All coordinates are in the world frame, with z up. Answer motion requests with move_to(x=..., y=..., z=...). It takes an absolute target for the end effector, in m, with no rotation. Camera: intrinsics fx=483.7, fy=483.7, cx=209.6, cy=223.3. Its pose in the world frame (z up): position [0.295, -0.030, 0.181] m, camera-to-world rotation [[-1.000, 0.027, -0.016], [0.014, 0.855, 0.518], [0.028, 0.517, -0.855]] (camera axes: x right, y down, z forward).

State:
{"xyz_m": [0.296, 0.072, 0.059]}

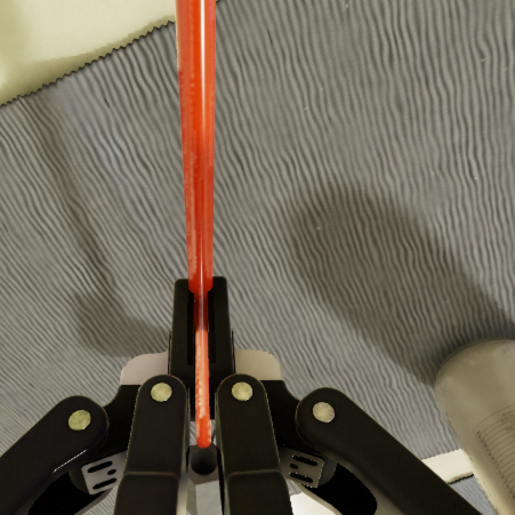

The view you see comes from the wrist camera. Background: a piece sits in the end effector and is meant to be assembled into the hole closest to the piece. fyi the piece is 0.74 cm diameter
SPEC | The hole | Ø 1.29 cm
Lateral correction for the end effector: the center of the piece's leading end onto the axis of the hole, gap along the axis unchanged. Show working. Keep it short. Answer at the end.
Now at [0.296, 0.072, 0.059]
Move by [0.000, 0.000, 0.009]
x: 0.296 + 0.000 = 0.296
y: 0.072 + 0.000 = 0.072
z: 0.059 + 0.009 = 0.068
Final answer: move_to(x=0.296, y=0.072, z=0.068)
